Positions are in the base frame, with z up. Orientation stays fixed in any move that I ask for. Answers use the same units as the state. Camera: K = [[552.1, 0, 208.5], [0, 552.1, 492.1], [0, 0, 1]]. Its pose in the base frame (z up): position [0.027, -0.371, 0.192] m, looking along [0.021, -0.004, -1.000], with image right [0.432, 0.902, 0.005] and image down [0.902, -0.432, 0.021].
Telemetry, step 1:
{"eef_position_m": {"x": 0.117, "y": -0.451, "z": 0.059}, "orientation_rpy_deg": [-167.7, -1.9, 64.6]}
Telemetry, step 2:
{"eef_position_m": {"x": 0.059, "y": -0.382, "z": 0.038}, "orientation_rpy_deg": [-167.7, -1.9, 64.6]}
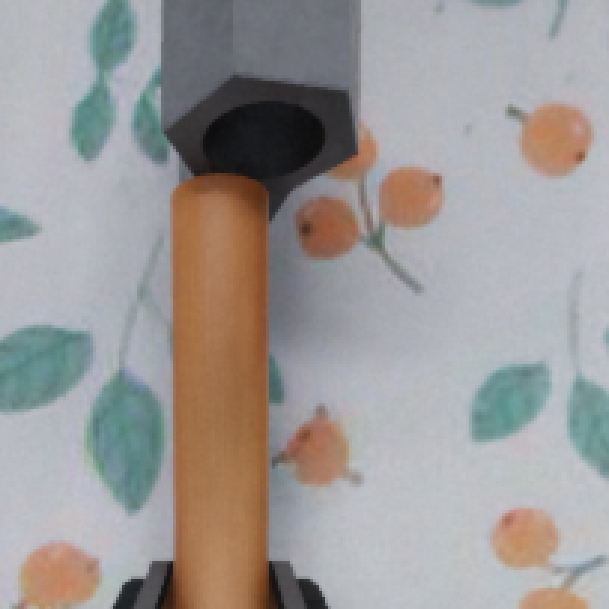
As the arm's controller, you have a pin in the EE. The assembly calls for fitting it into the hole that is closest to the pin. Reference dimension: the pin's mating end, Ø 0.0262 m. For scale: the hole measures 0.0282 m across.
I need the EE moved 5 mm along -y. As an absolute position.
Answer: {"x": 0.059, "y": -0.387, "z": 0.038}

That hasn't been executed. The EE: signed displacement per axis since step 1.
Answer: {"x": -0.058, "y": 0.069, "z": -0.021}
